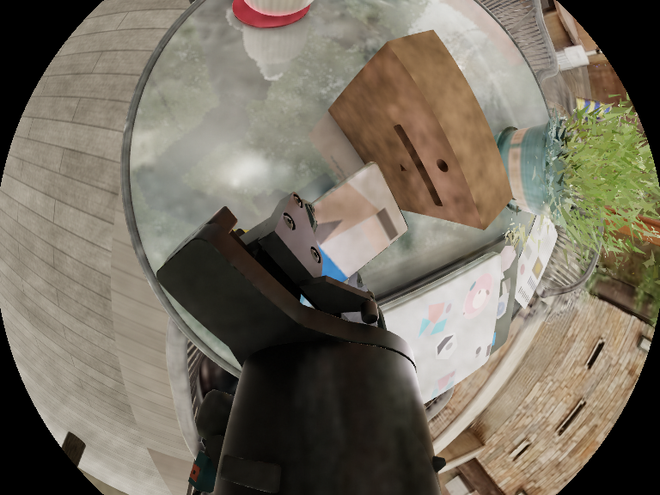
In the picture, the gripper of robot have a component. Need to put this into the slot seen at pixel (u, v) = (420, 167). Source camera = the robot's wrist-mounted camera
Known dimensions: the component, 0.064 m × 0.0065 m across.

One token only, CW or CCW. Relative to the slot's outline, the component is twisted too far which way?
CW
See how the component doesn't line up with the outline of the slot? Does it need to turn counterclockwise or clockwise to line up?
counterclockwise
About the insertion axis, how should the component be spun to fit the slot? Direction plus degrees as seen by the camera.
CCW 7.6°
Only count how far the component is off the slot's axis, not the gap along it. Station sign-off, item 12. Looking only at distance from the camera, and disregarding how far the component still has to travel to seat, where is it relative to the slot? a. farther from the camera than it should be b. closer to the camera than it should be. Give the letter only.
a
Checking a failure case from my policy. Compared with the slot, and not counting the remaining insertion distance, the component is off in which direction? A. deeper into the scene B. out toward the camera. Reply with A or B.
A
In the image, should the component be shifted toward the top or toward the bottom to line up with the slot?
Toward the top
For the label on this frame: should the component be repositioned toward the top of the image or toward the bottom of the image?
Top
